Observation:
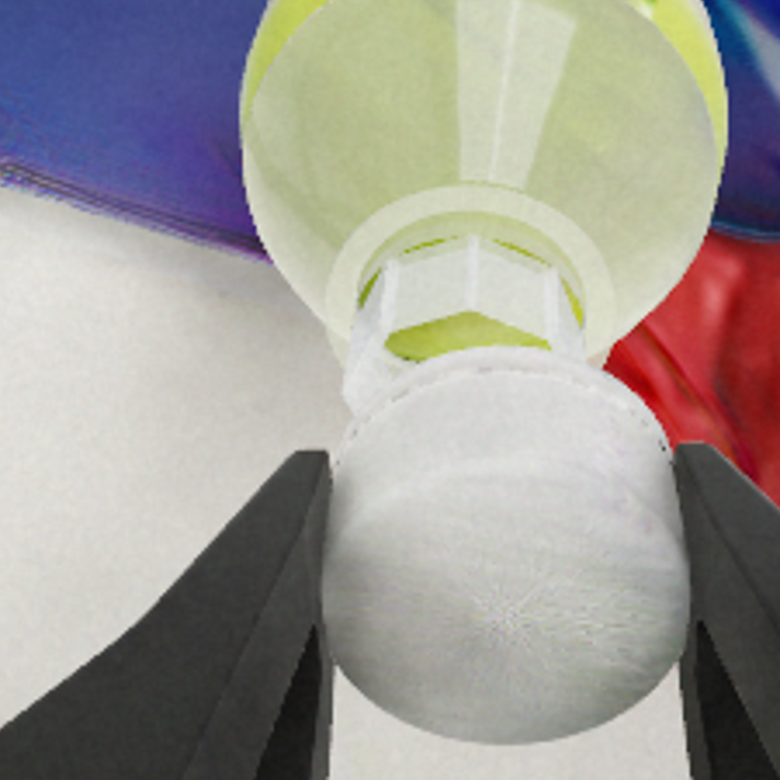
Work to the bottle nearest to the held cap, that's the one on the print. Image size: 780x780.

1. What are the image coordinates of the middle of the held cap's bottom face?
(504, 490)
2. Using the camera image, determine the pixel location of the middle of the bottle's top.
(466, 399)
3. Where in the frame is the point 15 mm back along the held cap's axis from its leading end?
(505, 609)
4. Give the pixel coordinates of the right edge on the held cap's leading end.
(675, 493)
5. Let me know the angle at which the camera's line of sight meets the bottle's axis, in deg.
39°
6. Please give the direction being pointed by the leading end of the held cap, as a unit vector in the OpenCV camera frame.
[0.01, -0.46, 0.89]
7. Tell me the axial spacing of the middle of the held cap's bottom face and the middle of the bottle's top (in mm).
15 mm
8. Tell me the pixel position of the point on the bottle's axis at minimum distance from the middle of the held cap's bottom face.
(462, 505)
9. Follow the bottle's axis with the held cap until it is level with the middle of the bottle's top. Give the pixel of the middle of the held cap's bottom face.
(504, 384)
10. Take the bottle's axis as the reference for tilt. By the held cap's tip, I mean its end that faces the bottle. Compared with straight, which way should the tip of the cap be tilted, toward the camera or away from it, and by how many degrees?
Toward the camera, 4°
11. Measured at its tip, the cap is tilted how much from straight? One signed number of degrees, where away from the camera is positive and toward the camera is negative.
+4°
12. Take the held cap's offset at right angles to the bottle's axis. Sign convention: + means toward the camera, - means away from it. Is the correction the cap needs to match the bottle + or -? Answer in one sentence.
The correction is -.
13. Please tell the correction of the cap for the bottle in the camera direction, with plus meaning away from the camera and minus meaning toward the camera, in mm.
+2 mm
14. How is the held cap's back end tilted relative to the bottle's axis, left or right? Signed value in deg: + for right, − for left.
0
